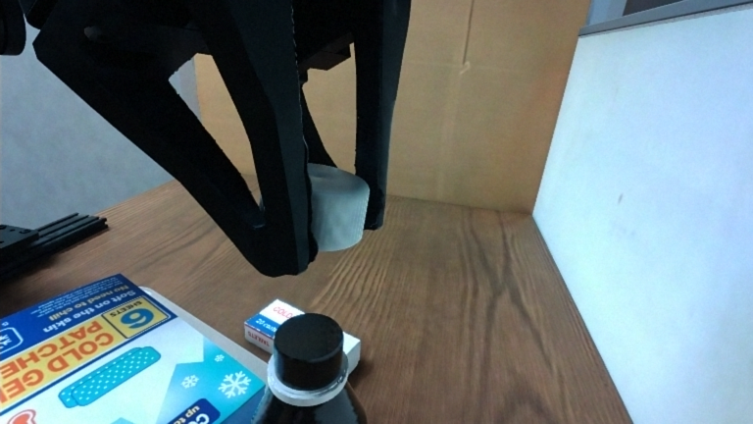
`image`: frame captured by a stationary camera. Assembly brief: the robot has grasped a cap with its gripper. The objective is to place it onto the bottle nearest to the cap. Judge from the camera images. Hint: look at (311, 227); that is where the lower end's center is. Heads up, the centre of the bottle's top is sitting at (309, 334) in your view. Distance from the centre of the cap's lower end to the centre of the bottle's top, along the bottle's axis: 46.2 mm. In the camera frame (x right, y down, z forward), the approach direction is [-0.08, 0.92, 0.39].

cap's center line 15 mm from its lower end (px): (317, 178)
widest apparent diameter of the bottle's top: 71 px
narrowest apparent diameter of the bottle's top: 48 px
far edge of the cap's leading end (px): (311, 208)
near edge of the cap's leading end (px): (310, 251)
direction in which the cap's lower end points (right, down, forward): [-0.19, 0.92, 0.35]
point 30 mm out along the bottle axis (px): (310, 262)
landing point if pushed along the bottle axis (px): (309, 348)
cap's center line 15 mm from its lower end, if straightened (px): (311, 178)
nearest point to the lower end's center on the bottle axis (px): (311, 216)

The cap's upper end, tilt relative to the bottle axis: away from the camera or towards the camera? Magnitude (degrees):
away, 1 degree

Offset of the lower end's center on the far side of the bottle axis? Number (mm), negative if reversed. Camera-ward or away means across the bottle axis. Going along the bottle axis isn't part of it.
-7.2

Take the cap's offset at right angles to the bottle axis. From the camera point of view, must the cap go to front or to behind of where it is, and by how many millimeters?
To behind, 7.2 mm

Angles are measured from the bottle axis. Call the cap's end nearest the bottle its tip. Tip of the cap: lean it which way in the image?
Right

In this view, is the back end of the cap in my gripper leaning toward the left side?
No
